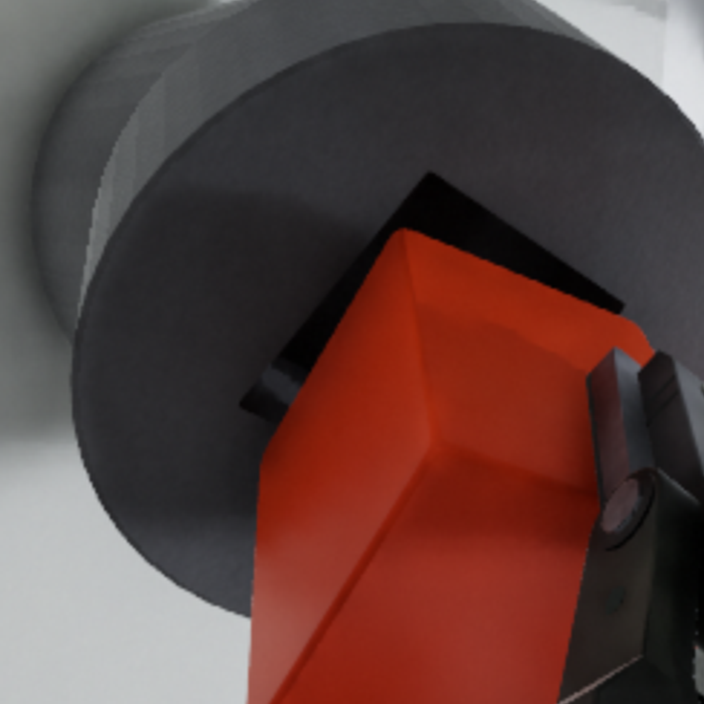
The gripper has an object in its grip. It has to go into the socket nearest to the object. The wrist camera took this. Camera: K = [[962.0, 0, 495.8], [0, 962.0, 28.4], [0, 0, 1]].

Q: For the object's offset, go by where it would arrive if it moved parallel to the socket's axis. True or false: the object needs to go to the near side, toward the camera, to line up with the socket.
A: True
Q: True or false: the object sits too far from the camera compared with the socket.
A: True
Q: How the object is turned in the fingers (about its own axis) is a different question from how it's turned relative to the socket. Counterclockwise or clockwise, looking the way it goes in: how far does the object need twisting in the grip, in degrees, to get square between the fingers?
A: clockwise, 11 degrees
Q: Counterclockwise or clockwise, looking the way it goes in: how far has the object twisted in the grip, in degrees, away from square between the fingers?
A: counterclockwise, 11 degrees
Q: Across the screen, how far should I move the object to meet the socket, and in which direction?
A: 1.1 mm to the right
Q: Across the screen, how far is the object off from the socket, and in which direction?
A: 1.1 mm to the left
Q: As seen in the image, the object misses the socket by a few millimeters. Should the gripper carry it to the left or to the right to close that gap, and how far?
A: To the right, 1.1 mm
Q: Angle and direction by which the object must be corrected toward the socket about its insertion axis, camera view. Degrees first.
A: 12° clockwise
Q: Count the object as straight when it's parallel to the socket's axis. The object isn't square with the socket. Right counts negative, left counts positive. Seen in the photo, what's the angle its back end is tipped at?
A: 8°
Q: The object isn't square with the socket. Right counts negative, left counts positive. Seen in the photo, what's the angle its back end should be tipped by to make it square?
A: -8°
